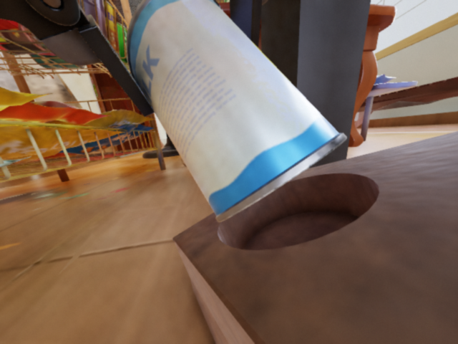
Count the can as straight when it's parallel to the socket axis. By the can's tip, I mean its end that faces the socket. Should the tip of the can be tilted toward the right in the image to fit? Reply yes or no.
no
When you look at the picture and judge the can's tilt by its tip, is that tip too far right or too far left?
The tip is too far right.
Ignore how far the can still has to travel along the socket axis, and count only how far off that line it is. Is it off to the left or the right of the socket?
right
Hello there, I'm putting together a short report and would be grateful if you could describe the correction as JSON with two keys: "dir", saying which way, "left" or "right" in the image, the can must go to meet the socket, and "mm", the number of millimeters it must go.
{"dir": "left", "mm": 1}
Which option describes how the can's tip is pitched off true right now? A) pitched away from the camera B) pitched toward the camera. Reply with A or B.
B
